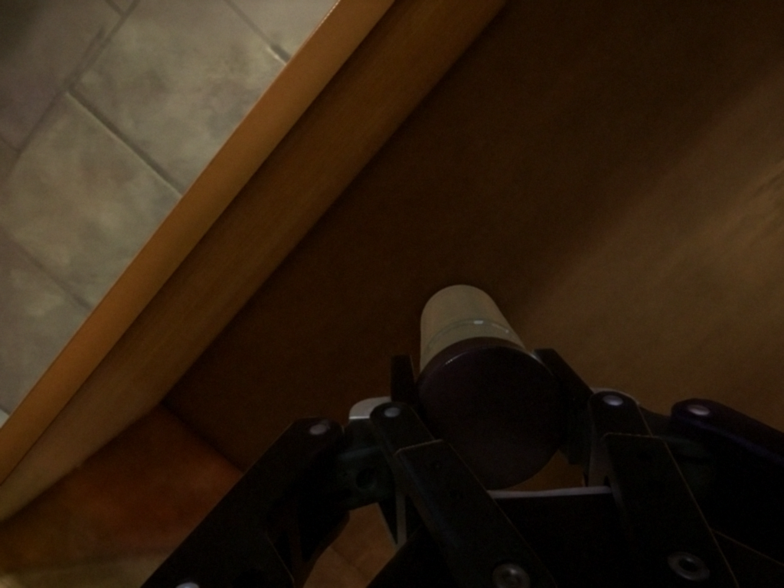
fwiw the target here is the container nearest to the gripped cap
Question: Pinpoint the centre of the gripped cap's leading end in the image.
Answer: (482, 405)
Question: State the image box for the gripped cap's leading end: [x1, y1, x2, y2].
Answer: [411, 336, 552, 471]
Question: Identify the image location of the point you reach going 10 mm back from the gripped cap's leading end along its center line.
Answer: (489, 418)
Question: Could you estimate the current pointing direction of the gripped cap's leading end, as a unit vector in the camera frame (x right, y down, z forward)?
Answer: [-0.02, -0.15, 0.99]
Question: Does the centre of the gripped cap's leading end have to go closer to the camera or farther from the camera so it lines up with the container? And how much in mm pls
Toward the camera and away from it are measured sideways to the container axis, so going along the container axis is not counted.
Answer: Farther, 1.8 mm
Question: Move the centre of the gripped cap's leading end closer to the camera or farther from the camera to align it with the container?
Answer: Farther
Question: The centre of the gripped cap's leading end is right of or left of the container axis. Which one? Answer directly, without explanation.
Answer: Left
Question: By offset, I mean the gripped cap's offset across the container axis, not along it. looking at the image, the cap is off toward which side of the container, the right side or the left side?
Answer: the left side
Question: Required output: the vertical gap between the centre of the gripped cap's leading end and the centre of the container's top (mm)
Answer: 22.3 mm
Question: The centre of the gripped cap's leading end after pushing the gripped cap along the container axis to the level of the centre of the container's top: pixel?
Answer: (475, 379)
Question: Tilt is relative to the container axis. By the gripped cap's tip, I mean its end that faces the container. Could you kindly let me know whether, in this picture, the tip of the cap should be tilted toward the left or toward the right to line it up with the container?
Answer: The tip should be tilted toward the right.
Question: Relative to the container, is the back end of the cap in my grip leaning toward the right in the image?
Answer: Yes
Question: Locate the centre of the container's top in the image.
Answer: (478, 383)
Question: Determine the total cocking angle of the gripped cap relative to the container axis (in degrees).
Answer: 5°
